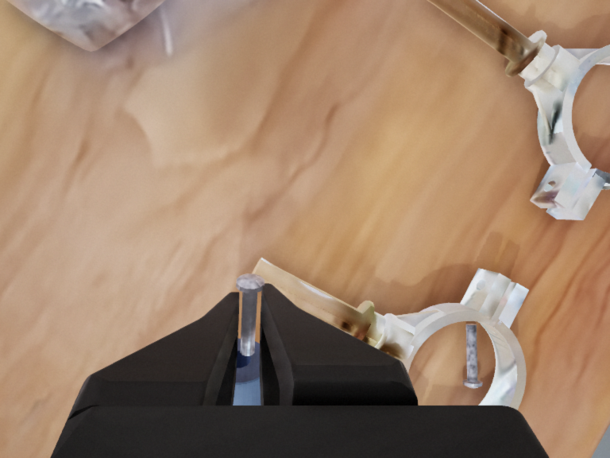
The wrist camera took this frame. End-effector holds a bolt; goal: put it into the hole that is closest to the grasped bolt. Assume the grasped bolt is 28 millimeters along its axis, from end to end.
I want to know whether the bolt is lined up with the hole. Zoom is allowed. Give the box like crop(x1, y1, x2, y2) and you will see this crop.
crop(120, 230, 290, 400)
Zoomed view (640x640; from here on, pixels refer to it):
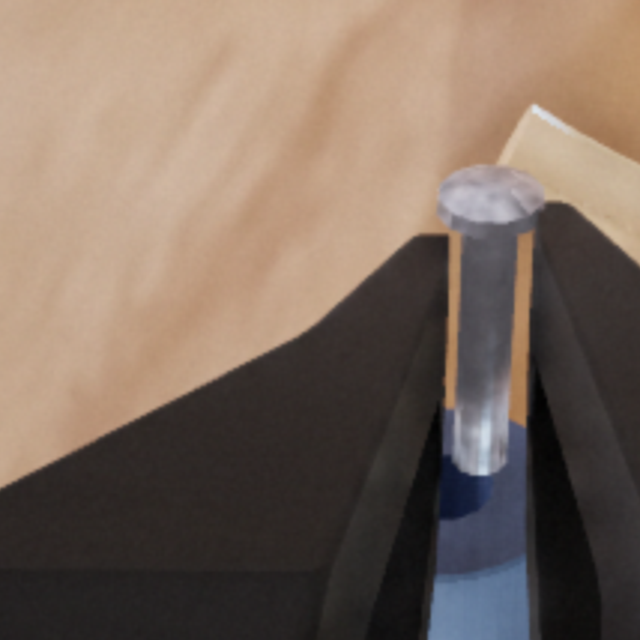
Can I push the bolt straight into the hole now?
No. Tilt the bolt's tail end 2° away from the viewer, pivoting on its leading end. Shift the bolt 3 mm to the left and 5 mm away from the viewer. Then push it straight in.
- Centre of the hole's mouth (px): (442, 486)
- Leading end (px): (479, 457)
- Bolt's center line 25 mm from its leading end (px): (491, 209)
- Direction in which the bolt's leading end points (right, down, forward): [-0.09, 0.89, 0.45]
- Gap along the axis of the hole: 7 mm
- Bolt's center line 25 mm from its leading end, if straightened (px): (488, 202)
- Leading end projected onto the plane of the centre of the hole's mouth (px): (476, 522)
